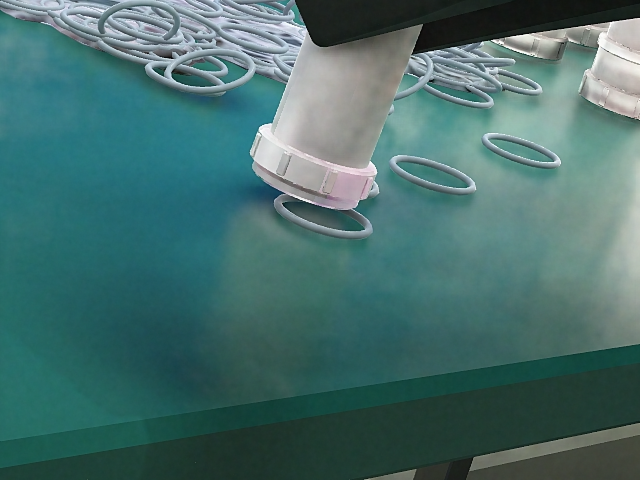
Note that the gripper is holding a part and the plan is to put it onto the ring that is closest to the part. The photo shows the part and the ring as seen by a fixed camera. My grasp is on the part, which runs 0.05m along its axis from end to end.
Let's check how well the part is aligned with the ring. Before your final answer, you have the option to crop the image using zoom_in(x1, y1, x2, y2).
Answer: zoom_in(130, 0, 470, 340)
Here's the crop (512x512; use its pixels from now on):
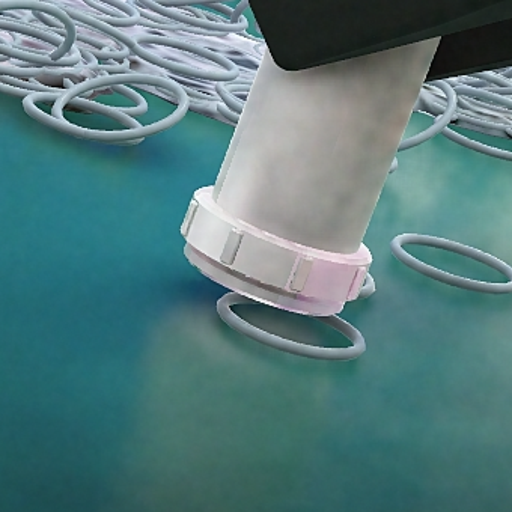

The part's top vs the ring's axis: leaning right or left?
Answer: right

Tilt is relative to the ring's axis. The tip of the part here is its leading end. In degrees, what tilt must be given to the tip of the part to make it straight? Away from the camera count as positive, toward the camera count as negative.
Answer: +3°

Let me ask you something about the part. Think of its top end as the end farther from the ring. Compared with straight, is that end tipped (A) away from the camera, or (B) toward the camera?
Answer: A

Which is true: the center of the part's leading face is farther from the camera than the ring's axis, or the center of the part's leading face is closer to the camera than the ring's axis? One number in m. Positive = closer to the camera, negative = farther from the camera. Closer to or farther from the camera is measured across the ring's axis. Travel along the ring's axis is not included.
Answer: -0.0053

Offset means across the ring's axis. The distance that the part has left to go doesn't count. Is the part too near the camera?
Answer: No
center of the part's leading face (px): (261, 283)
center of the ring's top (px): (292, 320)
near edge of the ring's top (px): (286, 342)
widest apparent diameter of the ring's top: 156 px
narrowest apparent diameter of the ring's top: 44 px
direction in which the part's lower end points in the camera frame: [-0.35, 0.91, 0.24]
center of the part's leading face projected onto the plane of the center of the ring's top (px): (256, 299)
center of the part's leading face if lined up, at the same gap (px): (297, 304)
